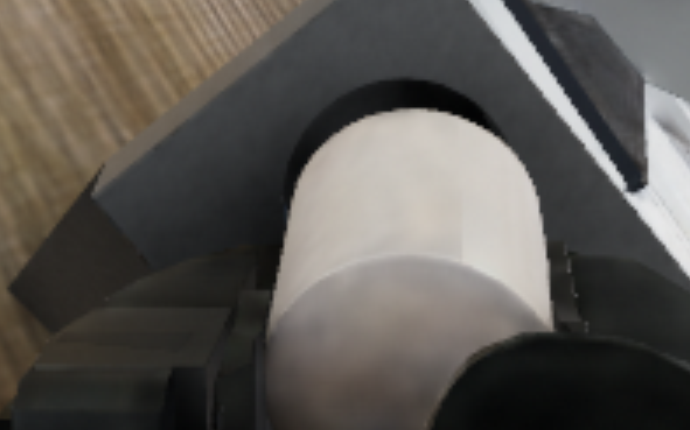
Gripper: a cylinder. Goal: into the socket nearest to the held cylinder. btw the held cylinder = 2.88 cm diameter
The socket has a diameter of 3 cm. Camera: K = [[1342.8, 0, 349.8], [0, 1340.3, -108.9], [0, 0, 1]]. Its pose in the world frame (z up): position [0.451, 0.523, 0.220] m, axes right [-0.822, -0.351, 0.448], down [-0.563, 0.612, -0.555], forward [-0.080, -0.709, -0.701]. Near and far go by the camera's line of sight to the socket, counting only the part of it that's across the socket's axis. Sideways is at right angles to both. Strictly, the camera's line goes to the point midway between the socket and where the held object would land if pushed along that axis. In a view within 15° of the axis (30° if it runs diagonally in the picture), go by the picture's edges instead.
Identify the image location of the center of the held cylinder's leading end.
x=414, y=220

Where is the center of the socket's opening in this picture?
x=402, y=196

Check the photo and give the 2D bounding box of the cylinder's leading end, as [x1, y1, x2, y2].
[291, 107, 539, 327]

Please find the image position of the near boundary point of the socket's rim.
x=352, y=90

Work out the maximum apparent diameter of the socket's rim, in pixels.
239 px

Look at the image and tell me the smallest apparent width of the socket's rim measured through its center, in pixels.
232 px

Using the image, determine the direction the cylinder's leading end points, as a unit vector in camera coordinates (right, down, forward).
[0.06, -0.28, 0.96]

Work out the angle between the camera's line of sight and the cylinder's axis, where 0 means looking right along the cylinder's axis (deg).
30 degrees

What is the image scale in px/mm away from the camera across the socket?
7.8

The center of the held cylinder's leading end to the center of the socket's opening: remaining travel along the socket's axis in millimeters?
13.3 mm

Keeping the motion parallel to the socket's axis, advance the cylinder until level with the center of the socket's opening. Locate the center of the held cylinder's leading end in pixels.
x=401, y=191

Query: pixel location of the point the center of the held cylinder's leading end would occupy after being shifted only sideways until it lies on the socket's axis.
x=415, y=225

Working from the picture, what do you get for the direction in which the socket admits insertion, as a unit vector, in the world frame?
[0.00, -0.69, -0.72]

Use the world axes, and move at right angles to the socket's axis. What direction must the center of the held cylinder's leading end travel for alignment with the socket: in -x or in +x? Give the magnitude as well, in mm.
-x, 0.4 mm

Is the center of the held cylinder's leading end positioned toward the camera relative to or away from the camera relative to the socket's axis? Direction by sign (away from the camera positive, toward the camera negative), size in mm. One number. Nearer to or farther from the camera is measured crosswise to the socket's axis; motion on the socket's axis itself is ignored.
-0.6

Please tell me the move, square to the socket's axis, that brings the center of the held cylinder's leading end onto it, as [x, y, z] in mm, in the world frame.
[-0.4, 0.3, -0.3]

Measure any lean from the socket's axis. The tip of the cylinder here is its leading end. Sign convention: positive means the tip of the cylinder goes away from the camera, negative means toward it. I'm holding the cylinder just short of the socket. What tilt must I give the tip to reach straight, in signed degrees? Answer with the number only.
11

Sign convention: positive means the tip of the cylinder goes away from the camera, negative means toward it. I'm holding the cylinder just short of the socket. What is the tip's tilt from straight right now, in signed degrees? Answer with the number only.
-11

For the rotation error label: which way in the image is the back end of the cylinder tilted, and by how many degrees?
Left, 13°

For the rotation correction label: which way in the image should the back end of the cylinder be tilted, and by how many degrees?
Right, 13°
